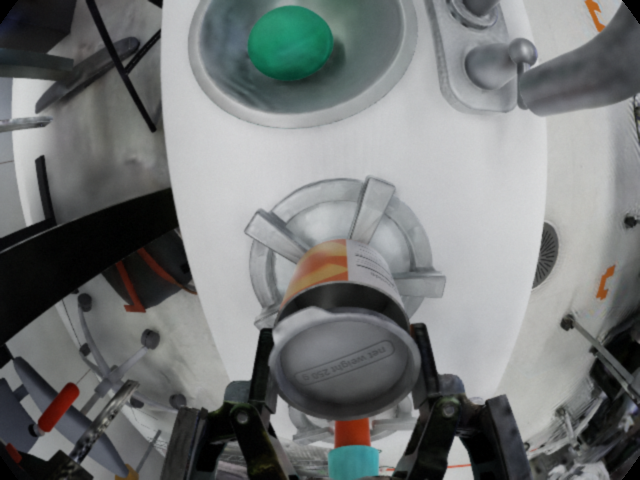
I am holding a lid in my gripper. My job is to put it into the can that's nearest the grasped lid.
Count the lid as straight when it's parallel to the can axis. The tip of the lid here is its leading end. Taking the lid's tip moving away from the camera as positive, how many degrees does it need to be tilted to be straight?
-2.3°
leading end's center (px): [344, 363]
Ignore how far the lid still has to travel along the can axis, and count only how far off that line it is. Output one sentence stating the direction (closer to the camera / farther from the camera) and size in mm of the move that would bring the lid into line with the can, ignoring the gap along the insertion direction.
Move it 6 mm closer to the camera.
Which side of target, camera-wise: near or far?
Far.
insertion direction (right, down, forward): [0.07, -0.31, 0.95]
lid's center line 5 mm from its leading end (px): [344, 370]
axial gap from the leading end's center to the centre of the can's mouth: 8 mm
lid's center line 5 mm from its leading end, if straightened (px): [344, 370]
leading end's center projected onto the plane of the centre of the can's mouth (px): [344, 351]
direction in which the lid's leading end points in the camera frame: [0.06, -0.27, 0.96]
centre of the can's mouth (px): [341, 341]
